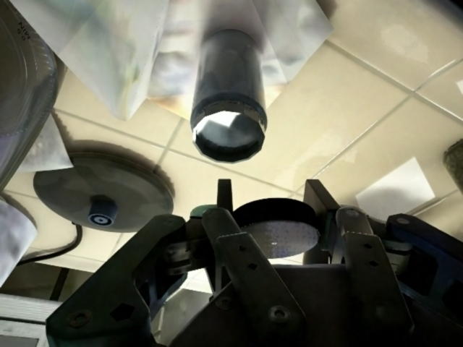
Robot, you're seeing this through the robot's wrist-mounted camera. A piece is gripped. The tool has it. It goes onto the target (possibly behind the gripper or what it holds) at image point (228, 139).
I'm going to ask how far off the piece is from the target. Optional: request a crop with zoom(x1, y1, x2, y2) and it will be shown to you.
zoom(130, 70, 360, 300)
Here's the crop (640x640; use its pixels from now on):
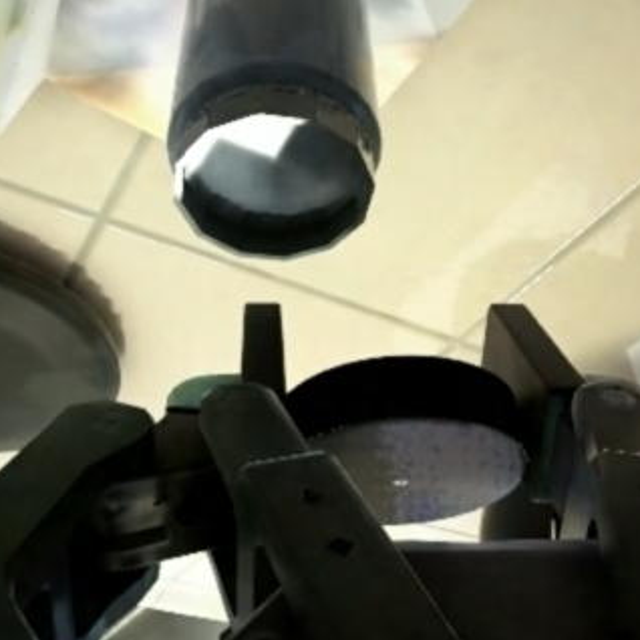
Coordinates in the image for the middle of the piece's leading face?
[393, 418]
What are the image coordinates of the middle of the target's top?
[273, 194]
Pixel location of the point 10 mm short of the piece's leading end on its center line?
[398, 468]
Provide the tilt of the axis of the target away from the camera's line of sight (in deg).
44
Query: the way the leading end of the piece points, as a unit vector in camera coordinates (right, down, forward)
[-0.01, -0.80, 0.60]
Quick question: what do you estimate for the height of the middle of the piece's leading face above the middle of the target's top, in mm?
35
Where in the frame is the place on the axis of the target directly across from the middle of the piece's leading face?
[270, 344]
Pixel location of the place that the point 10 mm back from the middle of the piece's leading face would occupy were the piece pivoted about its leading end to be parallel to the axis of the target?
[398, 467]
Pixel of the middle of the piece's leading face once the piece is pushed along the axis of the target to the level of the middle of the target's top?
[380, 273]
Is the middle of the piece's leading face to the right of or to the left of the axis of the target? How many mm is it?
21 mm right
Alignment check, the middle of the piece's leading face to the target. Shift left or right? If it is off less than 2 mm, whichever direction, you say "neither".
Left
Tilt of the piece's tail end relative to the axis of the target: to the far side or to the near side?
Far side
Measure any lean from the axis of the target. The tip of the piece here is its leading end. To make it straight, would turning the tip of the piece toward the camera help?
No
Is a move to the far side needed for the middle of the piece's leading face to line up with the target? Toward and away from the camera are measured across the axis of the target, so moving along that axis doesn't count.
No
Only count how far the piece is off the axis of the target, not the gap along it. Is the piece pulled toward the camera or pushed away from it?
pushed
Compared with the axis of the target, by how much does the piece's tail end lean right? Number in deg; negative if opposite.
1
